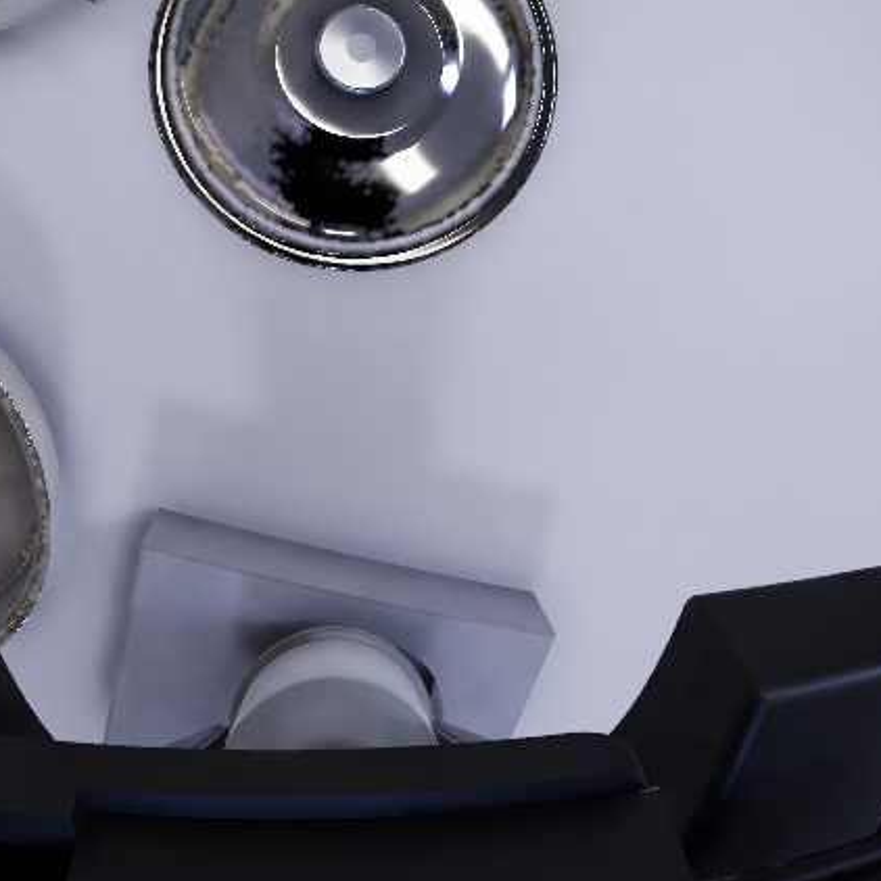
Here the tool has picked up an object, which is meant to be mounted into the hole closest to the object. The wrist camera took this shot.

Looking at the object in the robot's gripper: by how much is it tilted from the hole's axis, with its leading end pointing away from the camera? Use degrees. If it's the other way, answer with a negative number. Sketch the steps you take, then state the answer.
If it were straight, the object would be seen about 37° from end-on
It's seen about 12° from end-on
Its back end leans 37 - 12 = 25° towards the camera, so its leading end points away from the camera
Answer: +25

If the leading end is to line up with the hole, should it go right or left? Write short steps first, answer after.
Leading end at [330, 726], hole at [347, 721]
Gap along the axis ≈ 12.4 mm
Pushed straight in, it lands at [329, 696]
Its miss has a component of 16.4 px left
Scale that way ≈ 4.18 px/mm
Offset = 16.4 / 4.18 = 3.9 mm
Answer: right

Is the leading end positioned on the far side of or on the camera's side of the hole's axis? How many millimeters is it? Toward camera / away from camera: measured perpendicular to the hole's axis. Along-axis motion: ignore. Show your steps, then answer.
Leading end at [330, 726], hole at [347, 721]
Gap along the axis ≈ 12.4 mm
Pushed straight in, it lands at [329, 696]
Its miss has a component of 25.6 px towards the camera
Scale that way ≈ 3.28 px/mm
Offset = 25.6 / 3.28 = 7.8 mm
Answer: 7.8 mm to the camera's side

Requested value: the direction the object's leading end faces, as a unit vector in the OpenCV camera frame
[0.01, 0.26, 0.96]
